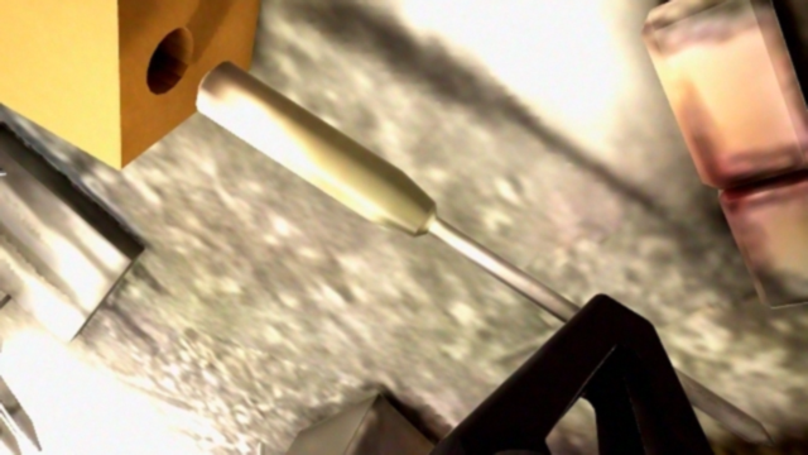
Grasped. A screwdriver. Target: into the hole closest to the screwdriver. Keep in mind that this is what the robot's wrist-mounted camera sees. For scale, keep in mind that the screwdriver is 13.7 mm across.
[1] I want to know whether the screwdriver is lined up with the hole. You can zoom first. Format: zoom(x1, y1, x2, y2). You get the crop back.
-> zoom(80, 0, 410, 330)
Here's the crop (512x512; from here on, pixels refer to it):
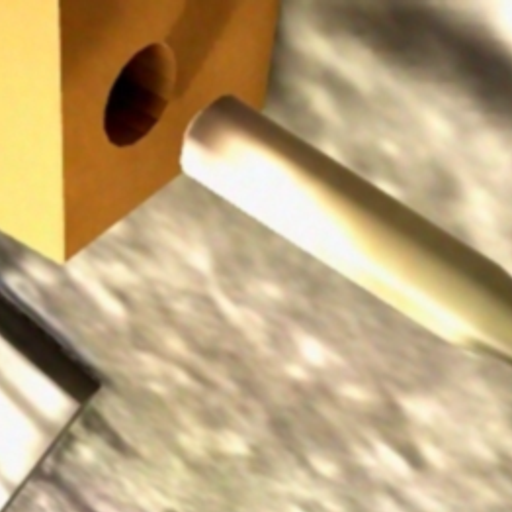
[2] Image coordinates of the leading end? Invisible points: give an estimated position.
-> (200, 128)
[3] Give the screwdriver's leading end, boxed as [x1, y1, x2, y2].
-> [173, 91, 225, 163]
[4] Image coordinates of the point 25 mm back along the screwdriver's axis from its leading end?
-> (335, 215)
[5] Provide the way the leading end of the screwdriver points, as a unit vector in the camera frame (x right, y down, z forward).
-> [-0.84, -0.54, 0.07]
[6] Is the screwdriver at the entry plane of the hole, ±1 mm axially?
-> No
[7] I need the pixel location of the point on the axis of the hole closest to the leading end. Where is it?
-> (189, 122)
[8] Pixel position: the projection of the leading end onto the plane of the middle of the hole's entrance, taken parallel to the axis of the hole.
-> (153, 102)
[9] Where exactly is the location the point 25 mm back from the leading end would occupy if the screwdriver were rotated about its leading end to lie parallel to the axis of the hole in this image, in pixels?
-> (340, 206)
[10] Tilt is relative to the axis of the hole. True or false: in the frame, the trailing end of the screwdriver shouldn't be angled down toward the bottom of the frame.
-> True
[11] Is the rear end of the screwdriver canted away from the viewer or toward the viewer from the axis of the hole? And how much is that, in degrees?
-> 0°
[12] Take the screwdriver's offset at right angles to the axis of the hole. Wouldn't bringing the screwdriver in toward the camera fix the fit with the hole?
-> Yes
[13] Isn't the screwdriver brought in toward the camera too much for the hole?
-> No
